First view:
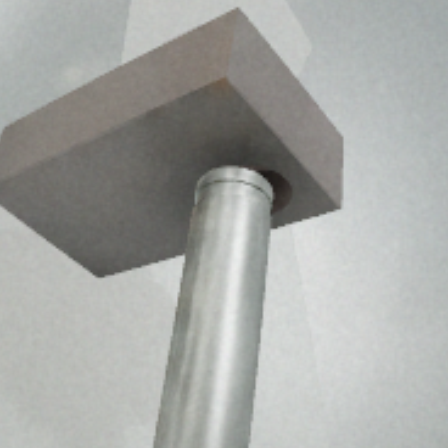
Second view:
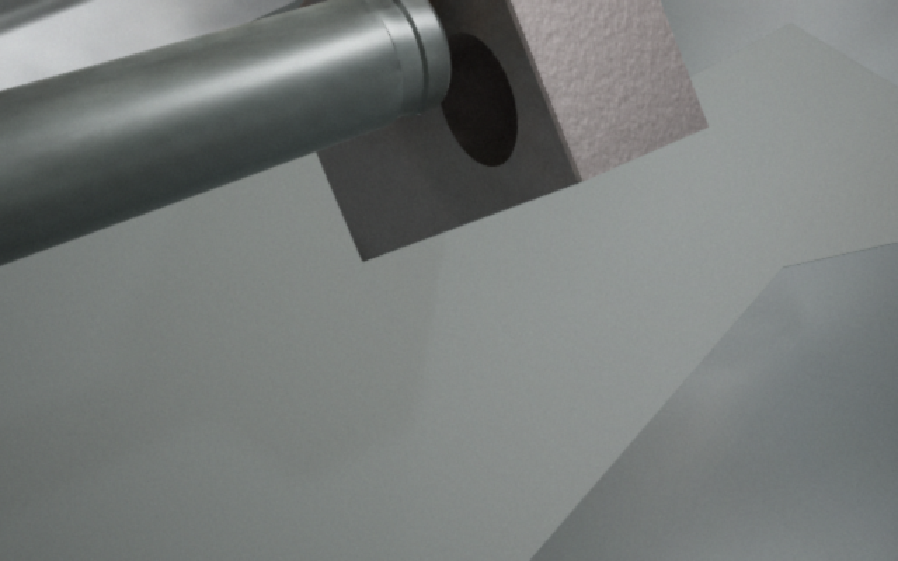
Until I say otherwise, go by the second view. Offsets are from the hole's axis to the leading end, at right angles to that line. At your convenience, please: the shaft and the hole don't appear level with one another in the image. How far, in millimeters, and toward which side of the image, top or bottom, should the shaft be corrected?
Toward the bottom, 11 mm

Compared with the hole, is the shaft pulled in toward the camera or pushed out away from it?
Pulled in

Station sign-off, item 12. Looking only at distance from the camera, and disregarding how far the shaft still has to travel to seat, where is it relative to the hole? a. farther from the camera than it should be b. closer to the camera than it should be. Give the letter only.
b

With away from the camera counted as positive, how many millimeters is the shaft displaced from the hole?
-1 mm
